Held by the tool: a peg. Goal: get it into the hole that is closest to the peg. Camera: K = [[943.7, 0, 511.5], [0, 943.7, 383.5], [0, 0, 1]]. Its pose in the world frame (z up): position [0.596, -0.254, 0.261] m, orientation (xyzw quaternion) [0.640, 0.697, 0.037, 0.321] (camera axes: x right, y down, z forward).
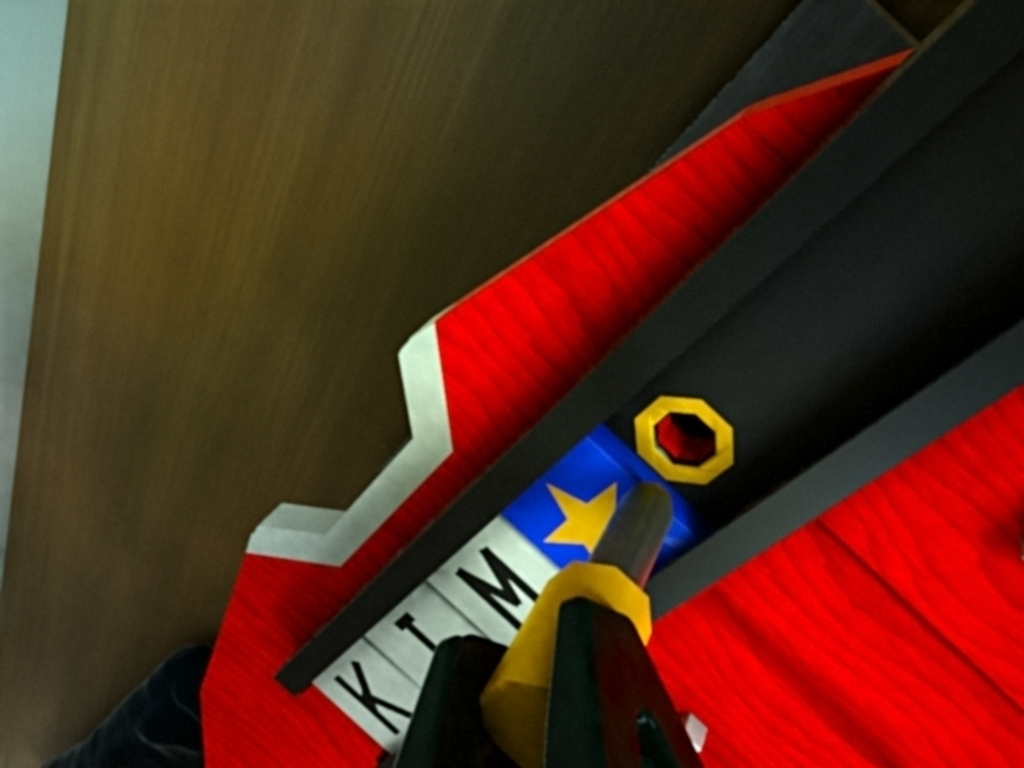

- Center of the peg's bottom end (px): (652, 498)
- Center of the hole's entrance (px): (683, 441)
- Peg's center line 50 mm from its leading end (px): (553, 698)
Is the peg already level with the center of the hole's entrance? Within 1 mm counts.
No
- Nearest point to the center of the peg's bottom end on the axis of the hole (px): (667, 473)
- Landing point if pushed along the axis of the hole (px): (668, 465)
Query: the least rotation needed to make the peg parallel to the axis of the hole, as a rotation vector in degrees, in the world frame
[1, 1, 0]
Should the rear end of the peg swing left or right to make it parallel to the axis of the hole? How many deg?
Left, 0.2°
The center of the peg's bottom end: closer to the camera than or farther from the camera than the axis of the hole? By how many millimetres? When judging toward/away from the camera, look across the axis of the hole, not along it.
Farther, 6.5 mm
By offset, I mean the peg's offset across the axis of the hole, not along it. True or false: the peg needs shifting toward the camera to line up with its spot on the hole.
True
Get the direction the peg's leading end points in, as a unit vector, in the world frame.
[0.02, -0.01, -1.00]
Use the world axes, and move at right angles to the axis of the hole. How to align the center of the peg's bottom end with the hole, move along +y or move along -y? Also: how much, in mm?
+y, 2.4 mm
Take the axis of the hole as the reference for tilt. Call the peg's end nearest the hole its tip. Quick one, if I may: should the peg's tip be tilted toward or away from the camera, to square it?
Toward
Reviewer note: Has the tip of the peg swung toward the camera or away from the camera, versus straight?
The tip has swung 1.5° away from the camera.
